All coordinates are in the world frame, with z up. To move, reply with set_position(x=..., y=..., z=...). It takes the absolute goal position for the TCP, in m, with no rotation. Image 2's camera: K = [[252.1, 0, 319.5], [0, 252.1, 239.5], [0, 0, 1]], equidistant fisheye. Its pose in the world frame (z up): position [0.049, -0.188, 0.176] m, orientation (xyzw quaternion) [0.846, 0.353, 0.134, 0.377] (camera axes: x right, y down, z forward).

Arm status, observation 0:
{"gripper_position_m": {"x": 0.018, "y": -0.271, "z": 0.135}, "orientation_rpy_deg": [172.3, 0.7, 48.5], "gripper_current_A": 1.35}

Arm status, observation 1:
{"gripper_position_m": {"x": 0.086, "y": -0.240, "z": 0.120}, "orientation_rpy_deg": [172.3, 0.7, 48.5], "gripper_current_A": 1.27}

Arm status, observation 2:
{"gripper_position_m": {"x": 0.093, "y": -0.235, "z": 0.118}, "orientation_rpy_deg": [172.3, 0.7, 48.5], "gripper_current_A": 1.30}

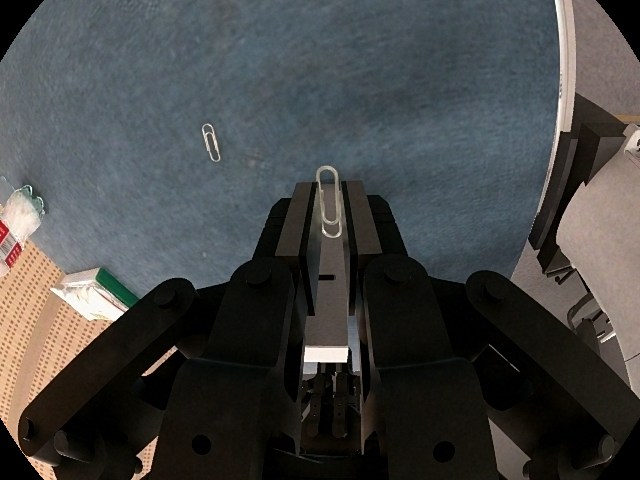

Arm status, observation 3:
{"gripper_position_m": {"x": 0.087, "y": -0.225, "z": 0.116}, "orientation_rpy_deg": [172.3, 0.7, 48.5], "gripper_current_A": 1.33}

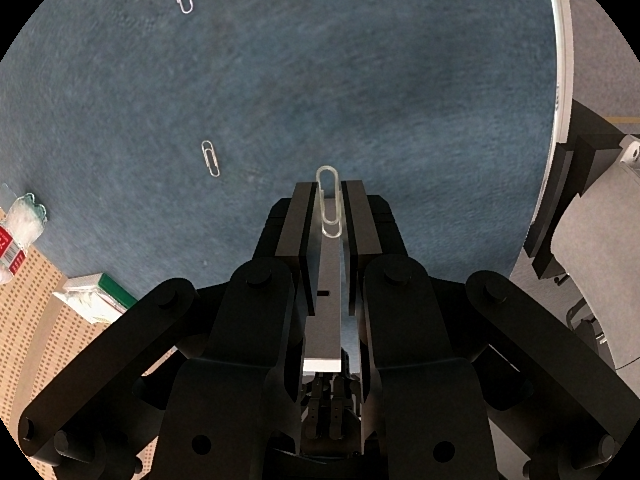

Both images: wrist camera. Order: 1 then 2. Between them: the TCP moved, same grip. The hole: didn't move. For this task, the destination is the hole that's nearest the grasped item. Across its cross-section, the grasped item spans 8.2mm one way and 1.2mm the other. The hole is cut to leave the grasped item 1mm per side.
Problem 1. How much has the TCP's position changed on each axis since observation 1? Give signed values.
{"x": 0.001, "y": 0.015, "z": -0.004}

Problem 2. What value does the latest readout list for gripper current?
1.33 A
